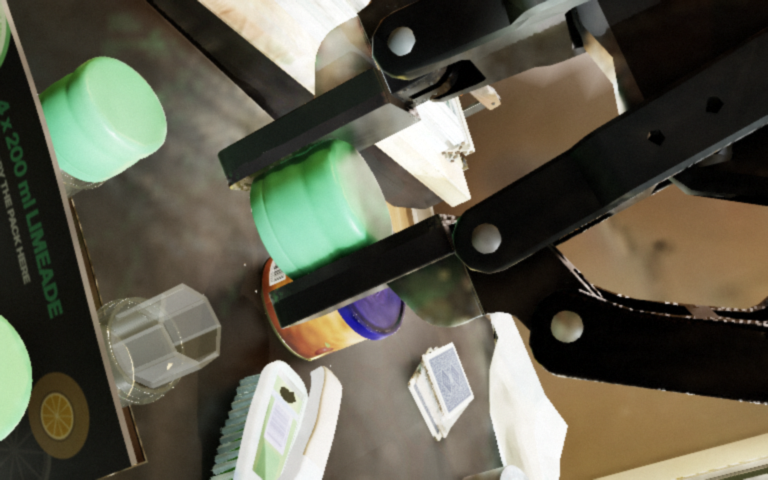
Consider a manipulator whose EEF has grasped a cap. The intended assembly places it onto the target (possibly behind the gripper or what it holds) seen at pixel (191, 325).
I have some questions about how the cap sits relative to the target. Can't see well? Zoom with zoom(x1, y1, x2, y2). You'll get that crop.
zoom(10, 0, 420, 410)
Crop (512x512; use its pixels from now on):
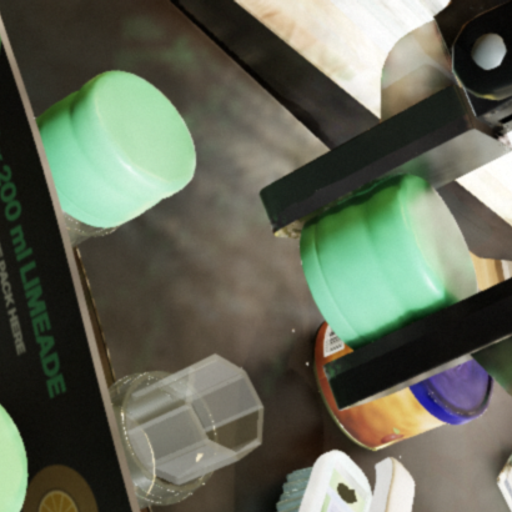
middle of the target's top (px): [226, 406]
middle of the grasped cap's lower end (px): [345, 286]
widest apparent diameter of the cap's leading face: 154 px
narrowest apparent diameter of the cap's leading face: 65 px
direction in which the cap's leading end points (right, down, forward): [-0.87, 0.38, 0.30]
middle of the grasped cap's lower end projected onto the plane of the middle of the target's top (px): [194, 359]
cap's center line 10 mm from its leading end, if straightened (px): [395, 262]
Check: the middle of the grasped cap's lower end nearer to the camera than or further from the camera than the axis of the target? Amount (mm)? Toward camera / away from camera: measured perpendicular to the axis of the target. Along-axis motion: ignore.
2.5 mm nearer
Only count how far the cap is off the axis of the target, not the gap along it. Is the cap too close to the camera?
Yes.
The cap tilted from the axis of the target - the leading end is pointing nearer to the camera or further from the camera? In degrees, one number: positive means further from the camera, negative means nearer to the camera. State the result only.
-4
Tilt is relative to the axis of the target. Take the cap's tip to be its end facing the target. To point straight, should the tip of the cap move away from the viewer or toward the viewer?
away
